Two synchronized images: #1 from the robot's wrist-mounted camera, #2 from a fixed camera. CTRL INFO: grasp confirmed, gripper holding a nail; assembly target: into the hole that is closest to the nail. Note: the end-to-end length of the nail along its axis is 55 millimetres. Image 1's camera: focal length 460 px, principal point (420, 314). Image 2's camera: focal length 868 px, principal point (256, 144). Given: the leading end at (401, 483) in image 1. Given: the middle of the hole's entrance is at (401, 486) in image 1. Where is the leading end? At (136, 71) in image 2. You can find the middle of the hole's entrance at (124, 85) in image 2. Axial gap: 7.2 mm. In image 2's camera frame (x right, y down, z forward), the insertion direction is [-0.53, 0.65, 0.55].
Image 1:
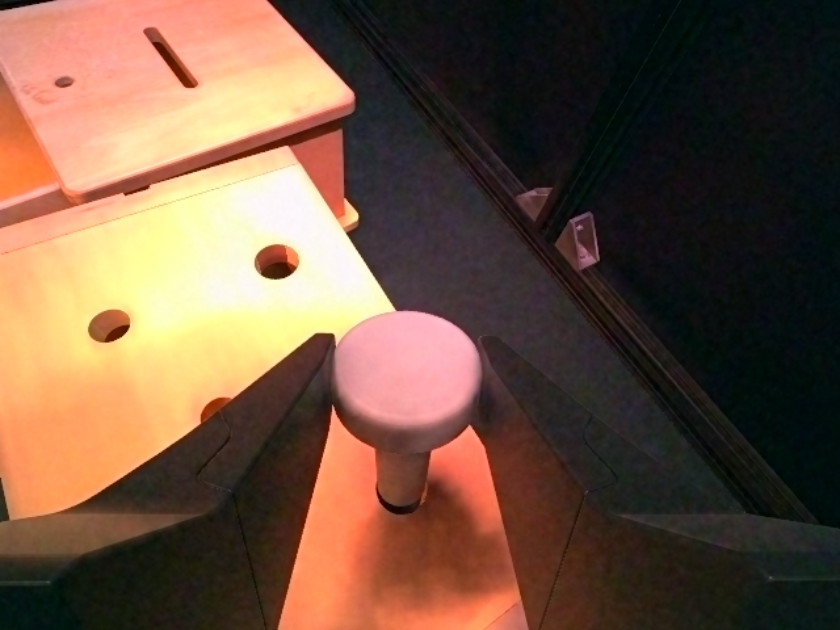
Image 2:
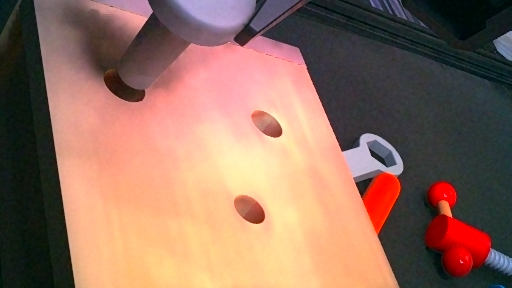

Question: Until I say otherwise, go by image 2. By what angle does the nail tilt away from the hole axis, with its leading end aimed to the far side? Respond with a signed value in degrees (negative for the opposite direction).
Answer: 17
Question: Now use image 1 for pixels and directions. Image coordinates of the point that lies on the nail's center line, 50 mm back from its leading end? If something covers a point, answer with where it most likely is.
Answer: (406, 375)
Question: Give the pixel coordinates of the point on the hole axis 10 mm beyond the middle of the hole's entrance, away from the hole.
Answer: (405, 481)
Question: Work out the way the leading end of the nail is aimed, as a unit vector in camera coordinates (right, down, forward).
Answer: [-0.05, 0.73, 0.69]
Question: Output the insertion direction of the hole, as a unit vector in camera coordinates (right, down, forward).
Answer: [-0.13, 0.49, 0.86]
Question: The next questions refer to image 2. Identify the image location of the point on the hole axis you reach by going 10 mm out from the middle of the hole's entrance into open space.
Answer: (137, 64)
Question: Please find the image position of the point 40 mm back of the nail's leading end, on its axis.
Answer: (187, 8)
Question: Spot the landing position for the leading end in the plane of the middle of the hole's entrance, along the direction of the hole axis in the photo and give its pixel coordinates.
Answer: (126, 86)
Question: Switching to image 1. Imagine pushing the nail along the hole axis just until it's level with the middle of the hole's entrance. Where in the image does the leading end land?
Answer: (399, 487)
